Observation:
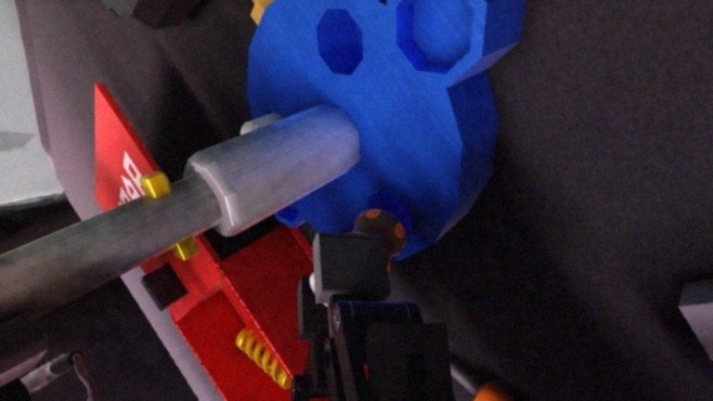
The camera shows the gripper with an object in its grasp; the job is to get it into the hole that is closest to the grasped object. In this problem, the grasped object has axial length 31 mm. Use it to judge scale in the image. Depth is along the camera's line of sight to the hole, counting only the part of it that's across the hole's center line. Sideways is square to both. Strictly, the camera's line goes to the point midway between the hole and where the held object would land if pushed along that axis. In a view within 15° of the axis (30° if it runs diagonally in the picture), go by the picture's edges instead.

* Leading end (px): [383, 228]
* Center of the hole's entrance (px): [388, 215]
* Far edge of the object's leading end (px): [370, 238]
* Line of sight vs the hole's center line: 48.6°
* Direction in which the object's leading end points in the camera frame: [0.49, -0.57, 0.65]
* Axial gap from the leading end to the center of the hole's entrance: 6.3 mm
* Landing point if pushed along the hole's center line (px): [394, 219]
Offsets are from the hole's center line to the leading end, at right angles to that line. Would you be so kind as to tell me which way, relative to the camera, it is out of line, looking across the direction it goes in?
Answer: Toward the camera
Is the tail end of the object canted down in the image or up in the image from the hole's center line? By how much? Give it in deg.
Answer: Down, 12.7°
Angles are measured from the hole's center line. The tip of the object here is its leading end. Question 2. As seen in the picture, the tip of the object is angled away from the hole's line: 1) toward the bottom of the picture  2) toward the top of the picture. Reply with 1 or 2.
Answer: 2
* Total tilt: 12.8°
